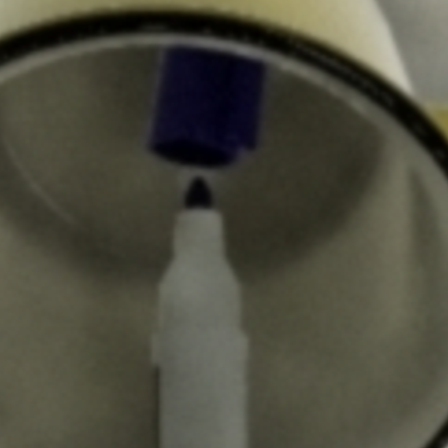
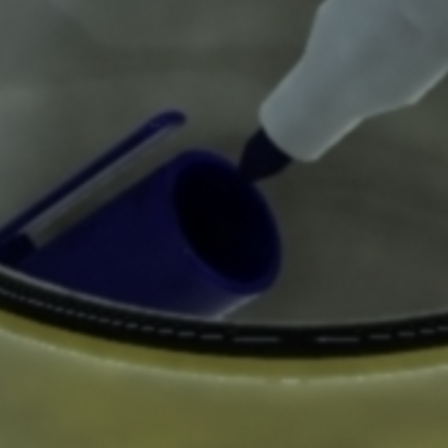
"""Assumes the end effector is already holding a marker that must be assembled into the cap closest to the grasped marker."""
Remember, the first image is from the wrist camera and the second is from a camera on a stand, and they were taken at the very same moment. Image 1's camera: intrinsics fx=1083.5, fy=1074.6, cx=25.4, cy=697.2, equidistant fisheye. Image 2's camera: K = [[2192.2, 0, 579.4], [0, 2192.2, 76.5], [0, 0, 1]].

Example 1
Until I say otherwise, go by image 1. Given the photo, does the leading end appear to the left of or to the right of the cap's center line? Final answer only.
Right
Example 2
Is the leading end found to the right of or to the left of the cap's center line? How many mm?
1 mm right
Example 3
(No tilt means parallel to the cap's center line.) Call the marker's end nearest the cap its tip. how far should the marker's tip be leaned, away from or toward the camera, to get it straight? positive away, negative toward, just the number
-7°
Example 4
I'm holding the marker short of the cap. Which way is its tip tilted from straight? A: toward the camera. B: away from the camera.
B
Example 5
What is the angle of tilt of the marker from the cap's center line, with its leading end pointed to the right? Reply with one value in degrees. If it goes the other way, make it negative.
-8
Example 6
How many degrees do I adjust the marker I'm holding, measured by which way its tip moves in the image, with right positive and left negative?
8°
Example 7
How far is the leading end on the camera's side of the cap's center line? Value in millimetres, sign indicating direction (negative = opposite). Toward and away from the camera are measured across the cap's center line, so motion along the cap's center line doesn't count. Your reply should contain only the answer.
+2
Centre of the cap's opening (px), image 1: [192, 153]
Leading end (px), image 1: [198, 176]
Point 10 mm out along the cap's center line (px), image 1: [184, 208]
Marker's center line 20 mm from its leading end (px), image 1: [199, 287]
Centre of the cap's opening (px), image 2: [224, 220]
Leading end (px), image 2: [242, 177]
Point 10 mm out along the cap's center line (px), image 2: [297, 175]
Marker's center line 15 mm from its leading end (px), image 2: [339, 81]
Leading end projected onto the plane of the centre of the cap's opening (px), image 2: [208, 198]
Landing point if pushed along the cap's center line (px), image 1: [201, 151]
